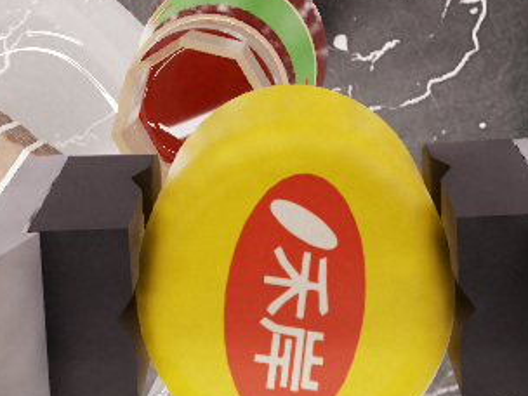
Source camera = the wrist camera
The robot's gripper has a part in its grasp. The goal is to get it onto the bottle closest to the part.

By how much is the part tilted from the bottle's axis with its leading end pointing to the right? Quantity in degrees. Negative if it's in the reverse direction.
0.1

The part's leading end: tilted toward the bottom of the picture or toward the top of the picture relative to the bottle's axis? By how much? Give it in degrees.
5.7 degrees up

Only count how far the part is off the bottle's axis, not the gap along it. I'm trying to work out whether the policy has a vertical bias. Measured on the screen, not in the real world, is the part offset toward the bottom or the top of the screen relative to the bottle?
Bottom

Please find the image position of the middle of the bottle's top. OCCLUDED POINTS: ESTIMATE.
(193, 121)

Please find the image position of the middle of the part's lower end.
(293, 219)

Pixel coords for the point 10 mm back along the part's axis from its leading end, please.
(294, 262)

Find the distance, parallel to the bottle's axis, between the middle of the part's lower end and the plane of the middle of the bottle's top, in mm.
Unclear from nearly end-on: probably 17 to 31 mm. A look from the side would settle it.

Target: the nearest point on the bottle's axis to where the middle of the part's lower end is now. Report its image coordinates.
(163, 170)

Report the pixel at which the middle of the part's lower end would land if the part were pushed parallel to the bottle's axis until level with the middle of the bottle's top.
(292, 158)

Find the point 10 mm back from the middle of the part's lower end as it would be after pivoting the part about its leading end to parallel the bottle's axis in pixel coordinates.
(294, 252)
